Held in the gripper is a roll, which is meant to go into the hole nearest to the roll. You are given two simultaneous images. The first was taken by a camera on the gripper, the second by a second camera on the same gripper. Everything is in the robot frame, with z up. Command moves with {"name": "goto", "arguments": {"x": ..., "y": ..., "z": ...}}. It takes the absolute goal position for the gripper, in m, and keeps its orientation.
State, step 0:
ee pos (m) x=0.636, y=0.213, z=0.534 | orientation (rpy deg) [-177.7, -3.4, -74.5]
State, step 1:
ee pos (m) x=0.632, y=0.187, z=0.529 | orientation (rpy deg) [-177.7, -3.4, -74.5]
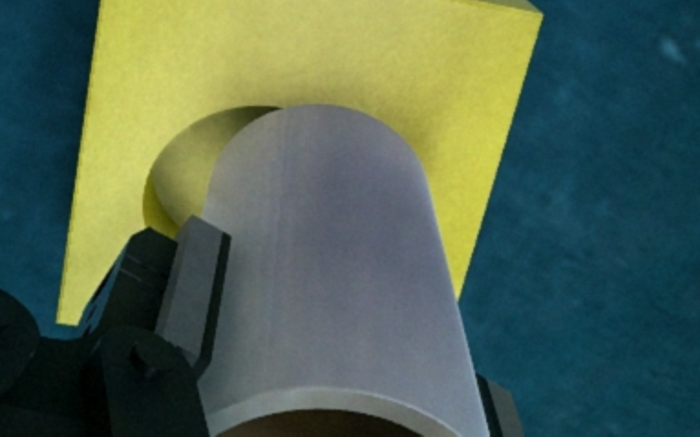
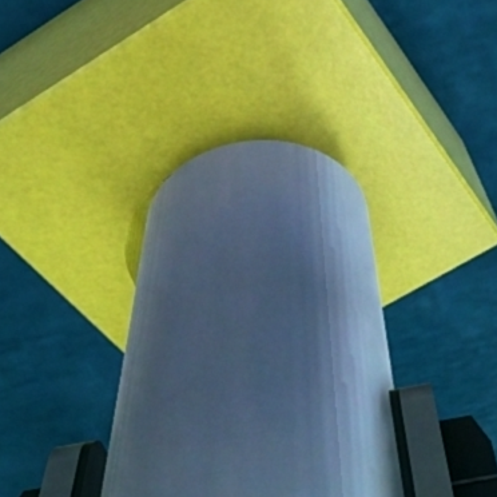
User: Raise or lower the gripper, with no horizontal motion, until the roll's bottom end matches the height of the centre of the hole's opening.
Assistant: {"name": "goto", "arguments": {"x": 0.632, "y": 0.187, "z": 0.518}}
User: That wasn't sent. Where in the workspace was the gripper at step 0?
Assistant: x=0.636, y=0.213, z=0.534
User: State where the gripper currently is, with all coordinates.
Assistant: x=0.632, y=0.187, z=0.529
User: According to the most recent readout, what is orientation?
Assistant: [-177.7, -3.4, -74.5]
